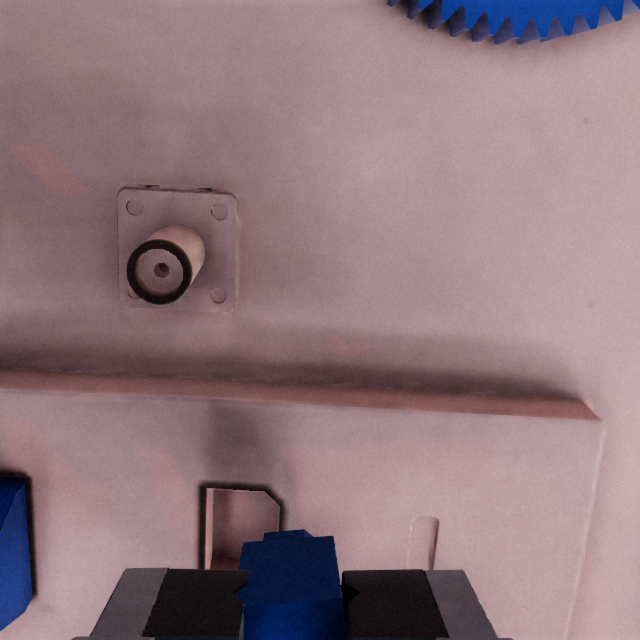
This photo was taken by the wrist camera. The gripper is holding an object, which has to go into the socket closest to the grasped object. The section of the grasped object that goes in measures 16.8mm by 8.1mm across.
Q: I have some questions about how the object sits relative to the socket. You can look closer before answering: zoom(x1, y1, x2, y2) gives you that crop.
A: zoom(180, 330, 490, 640)
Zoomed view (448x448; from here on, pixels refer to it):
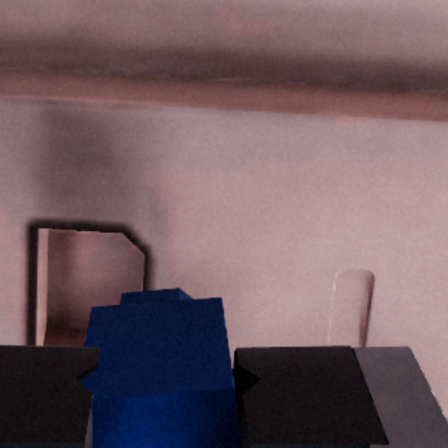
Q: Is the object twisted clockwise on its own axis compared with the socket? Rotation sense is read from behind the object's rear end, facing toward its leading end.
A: No
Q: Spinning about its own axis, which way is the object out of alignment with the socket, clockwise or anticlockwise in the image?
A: It's out anticlockwise.
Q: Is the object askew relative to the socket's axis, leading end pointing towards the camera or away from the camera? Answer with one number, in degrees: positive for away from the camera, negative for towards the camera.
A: 10
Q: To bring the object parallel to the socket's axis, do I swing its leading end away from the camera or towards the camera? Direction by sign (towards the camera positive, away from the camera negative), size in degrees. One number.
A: 10
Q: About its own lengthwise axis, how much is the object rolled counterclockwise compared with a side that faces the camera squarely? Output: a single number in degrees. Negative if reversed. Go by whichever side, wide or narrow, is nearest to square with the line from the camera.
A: 6
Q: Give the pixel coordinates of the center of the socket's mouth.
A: (88, 314)
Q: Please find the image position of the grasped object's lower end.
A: (168, 369)
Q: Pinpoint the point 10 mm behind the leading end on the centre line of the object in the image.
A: (167, 422)
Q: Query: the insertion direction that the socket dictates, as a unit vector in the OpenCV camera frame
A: [-0.02, -0.27, 0.96]
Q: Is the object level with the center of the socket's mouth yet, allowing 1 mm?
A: No
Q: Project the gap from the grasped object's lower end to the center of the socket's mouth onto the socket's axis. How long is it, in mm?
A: 9 mm
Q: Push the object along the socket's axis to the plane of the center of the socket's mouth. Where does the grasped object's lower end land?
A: (169, 315)
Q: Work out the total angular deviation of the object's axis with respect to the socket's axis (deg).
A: 10
